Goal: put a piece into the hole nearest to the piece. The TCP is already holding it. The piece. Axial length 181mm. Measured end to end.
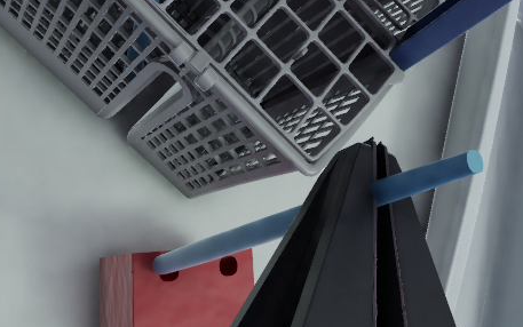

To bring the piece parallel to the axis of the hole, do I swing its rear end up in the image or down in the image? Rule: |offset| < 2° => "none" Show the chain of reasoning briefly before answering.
Leading end at (161, 265)
50 mm back along its center line: (200, 252)
If it were straight, that would be at (209, 261)
The difference has a component of 9.6 px up in the image
At about 3.13 px/mm, that's 9.6 / 3.13 = 3.1 mm
Its rear end leans asin(3.1 / 50) = 4° that way, so its leading end points down in the image
Answer: Down
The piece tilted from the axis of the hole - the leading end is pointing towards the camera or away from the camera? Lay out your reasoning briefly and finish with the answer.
If it were straight, the piece would be seen about 18° from end-on
It's seen about 15° from end-on
Its rear end leans 18 - 15 = 3° towards the camera, so its leading end points away from the camera
Answer: Away
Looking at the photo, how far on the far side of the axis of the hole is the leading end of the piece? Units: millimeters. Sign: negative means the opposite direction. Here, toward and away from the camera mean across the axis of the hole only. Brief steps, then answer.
Leading end at (161, 265), hole at (169, 270)
Gap along the axis ≈ 4.1 mm
Pushed straight in, it lands at (158, 265)
Its miss has a component of 10.4 px towards the camera
Scale that way ≈ 2.42 px/mm
Offset = 10.4 / 2.42 = 4.3 mm
Answer: -4.3
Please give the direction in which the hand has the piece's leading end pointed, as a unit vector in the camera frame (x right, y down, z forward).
[-0.44, 0.30, 0.85]
